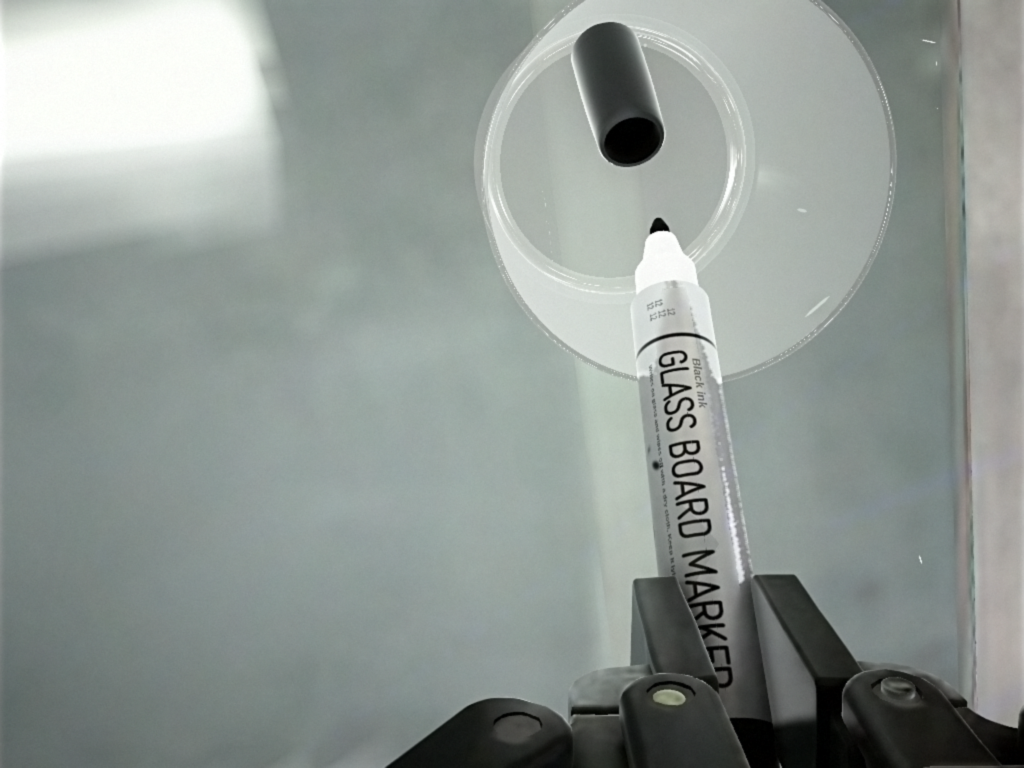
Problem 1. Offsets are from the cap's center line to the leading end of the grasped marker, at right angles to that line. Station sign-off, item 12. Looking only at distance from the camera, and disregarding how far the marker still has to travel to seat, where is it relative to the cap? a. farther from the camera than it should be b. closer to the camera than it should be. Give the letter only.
b
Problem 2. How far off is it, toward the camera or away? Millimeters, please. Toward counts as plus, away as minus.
+3 mm
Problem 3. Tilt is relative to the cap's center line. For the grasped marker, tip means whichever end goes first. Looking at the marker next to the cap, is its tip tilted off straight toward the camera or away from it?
Its tip is tilted off toward the camera.
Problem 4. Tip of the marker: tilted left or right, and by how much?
Right by 7°
